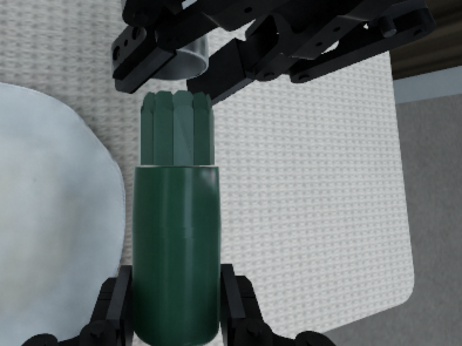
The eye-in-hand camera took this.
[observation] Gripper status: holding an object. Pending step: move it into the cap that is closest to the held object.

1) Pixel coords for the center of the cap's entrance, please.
(168, 66)
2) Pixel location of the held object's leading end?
(176, 95)
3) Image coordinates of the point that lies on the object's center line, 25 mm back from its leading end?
(176, 151)
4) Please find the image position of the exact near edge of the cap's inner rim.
(168, 50)
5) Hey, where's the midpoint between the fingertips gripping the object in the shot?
(176, 290)
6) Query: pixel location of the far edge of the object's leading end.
(175, 100)
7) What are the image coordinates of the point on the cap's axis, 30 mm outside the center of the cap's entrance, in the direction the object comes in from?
(167, 125)
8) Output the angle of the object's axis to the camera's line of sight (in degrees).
80
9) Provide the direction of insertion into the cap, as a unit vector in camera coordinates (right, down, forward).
[0.01, -0.97, 0.25]
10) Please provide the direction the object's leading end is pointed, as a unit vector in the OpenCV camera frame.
[0.00, -1.00, 0.08]
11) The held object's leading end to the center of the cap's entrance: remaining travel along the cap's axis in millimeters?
19.4 mm
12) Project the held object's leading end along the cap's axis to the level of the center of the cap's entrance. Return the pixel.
(176, 55)
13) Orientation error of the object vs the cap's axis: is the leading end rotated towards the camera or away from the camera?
Towards
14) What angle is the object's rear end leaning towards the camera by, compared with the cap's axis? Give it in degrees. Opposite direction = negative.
-10
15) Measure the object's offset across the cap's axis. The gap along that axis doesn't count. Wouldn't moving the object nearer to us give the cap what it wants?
No
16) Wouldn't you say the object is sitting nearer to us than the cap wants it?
Yes
